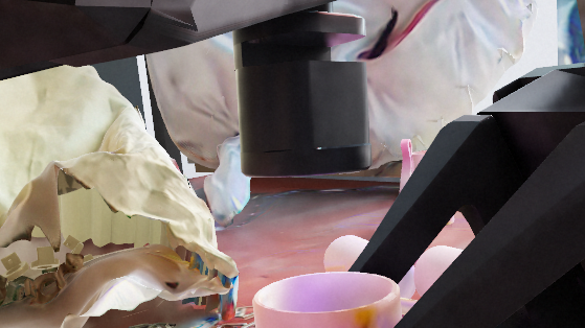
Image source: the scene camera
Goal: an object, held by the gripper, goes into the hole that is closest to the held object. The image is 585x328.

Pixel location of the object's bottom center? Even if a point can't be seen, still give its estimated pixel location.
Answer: (305, 172)
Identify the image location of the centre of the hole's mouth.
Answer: (324, 290)
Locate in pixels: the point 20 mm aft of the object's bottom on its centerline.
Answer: (300, 76)
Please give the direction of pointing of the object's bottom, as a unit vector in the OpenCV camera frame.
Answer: [0.07, 0.99, 0.10]
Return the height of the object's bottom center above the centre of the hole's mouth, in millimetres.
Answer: 25.7 mm
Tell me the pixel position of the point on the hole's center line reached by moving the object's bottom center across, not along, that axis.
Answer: (312, 172)
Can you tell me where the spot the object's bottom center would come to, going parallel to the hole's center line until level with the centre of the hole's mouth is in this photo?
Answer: (318, 289)
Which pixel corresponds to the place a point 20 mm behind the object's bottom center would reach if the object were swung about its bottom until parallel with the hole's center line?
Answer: (296, 77)
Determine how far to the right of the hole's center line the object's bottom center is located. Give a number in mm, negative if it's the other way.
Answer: -1.3
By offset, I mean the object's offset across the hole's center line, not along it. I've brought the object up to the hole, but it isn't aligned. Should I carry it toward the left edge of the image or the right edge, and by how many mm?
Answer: The right edge, 1.3 mm
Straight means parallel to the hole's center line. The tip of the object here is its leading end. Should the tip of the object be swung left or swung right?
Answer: It should be swung right.
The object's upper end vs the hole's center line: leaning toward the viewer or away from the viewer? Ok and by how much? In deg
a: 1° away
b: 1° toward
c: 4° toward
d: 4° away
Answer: d
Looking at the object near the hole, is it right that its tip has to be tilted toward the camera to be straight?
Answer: No
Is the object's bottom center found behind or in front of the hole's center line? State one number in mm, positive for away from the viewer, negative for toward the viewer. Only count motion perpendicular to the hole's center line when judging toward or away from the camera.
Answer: 1.8
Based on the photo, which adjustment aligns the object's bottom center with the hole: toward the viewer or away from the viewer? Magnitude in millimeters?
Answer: toward, 1.8 mm
